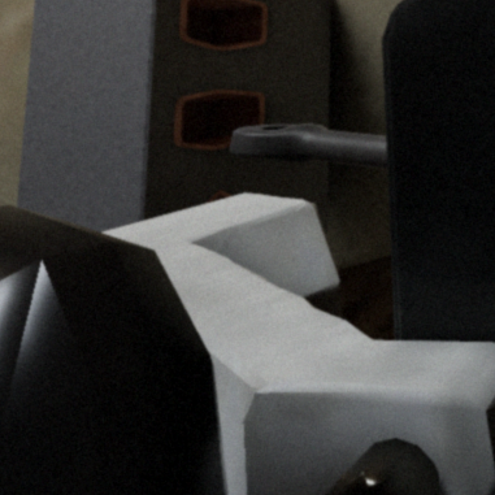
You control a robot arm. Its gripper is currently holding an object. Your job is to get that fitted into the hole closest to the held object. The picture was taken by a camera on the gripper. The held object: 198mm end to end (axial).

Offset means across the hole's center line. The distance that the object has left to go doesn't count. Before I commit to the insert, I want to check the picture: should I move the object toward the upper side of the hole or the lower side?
Move it toward the upper side in the picture.
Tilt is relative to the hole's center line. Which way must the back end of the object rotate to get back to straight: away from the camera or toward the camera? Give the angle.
Away from the camera, 13.2°
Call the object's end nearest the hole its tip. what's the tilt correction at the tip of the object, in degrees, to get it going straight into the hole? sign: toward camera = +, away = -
+13.2°
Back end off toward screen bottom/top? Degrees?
Toward screen bottom, 8.0°
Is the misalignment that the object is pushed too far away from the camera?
No
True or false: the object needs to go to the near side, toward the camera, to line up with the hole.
False
